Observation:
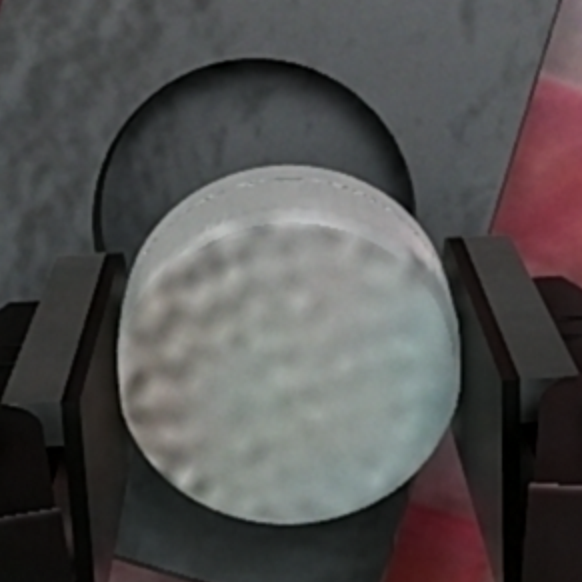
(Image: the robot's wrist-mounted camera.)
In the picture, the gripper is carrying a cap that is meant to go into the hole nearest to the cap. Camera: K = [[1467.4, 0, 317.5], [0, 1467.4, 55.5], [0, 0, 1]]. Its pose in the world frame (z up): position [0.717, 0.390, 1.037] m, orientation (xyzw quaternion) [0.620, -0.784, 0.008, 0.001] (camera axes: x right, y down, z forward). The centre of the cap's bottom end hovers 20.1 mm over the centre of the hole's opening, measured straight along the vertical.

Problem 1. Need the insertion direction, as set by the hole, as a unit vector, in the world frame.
[0.00, 0.00, -1.00]

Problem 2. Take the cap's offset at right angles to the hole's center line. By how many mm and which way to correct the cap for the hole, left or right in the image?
4.3 mm left

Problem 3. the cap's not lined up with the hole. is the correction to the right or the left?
to the left

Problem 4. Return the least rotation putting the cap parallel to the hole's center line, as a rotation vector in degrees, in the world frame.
[2, 16, 0]

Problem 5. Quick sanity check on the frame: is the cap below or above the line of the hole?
Below

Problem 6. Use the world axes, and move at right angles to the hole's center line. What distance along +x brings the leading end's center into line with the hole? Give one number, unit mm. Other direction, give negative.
9.5

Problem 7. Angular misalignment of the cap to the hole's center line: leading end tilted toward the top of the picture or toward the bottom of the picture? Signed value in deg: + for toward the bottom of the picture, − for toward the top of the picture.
-16

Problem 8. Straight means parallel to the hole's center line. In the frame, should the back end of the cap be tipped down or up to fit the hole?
up

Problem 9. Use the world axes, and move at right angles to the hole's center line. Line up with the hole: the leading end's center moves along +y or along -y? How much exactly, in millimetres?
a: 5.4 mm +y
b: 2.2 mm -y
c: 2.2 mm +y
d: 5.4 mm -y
c

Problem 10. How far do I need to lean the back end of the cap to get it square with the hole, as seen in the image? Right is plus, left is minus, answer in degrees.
-2°

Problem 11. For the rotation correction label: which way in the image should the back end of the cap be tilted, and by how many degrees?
Left, 2°

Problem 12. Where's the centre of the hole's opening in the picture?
(254, 220)

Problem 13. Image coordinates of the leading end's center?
(287, 318)

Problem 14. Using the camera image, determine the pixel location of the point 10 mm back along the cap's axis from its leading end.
(289, 360)

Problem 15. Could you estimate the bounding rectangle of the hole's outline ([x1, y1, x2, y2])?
[92, 57, 416, 382]

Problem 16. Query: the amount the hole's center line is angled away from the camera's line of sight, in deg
6

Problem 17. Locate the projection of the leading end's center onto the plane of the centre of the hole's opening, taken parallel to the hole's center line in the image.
(289, 290)
